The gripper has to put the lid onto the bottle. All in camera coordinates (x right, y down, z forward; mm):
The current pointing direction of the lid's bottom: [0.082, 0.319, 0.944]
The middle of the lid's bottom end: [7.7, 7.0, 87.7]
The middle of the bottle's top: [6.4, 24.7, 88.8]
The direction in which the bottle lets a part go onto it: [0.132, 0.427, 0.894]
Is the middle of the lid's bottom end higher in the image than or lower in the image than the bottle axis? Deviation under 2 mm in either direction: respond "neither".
higher
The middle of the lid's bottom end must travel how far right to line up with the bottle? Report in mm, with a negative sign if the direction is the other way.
-2.5
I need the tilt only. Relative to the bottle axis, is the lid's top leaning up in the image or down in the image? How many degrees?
7° down
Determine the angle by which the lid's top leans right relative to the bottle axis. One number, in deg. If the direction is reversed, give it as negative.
3
